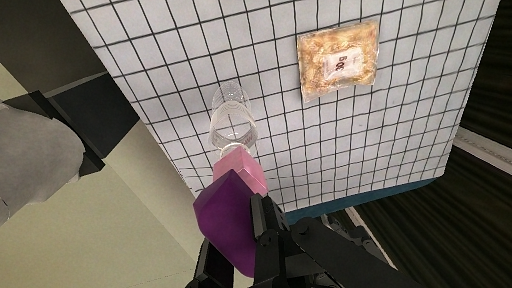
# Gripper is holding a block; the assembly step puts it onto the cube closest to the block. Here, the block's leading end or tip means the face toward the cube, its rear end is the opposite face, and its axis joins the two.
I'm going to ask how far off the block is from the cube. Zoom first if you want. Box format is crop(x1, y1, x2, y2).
crop(170, 140, 310, 280)
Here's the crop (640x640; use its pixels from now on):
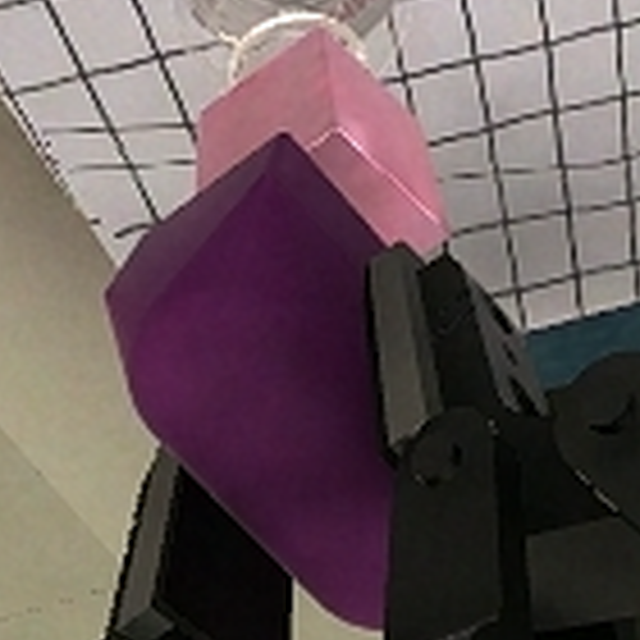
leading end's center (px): [334, 322]
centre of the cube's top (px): [326, 234]
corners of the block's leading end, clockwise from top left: [134, 238], [287, 124], [522, 401], [375, 498]
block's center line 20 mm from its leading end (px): [327, 404]
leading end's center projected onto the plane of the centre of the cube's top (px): [325, 236]
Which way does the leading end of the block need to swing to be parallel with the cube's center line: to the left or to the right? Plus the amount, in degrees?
6° left
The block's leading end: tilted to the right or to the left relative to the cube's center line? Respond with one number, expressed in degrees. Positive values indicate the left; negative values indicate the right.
-6
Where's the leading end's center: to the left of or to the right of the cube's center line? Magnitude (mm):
0.1 mm left
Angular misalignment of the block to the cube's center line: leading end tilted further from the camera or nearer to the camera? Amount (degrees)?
18° further
